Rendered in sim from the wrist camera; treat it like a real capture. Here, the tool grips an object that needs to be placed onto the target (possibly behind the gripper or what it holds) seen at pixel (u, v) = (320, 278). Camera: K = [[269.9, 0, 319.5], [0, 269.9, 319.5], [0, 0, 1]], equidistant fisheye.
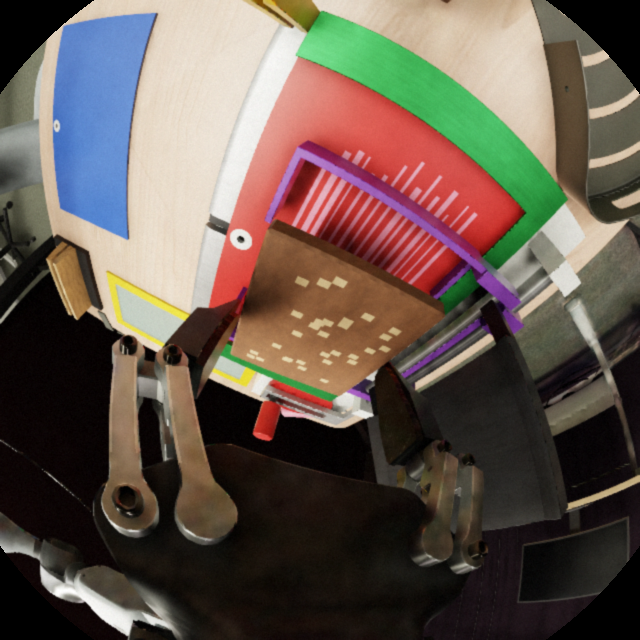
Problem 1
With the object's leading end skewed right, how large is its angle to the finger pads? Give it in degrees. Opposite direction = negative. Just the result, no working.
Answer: 0
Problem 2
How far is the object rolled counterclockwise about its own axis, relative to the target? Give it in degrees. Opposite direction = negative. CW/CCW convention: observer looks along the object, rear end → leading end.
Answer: +3
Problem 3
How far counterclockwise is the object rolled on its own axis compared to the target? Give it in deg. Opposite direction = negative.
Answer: +3
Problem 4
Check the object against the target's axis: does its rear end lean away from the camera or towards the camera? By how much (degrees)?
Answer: Away, 3°
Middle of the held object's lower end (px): (318, 327)
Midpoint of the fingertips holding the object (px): (316, 330)
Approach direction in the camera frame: [0.18, -0.71, 0.68]
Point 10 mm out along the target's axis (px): (318, 288)
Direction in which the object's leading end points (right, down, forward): [0.19, -0.75, 0.63]
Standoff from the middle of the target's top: 39.9 mm
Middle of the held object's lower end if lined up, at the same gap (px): (307, 324)
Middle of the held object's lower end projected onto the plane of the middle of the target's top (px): (330, 280)
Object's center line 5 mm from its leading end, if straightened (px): (317, 334)
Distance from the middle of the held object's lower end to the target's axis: 6.1 mm
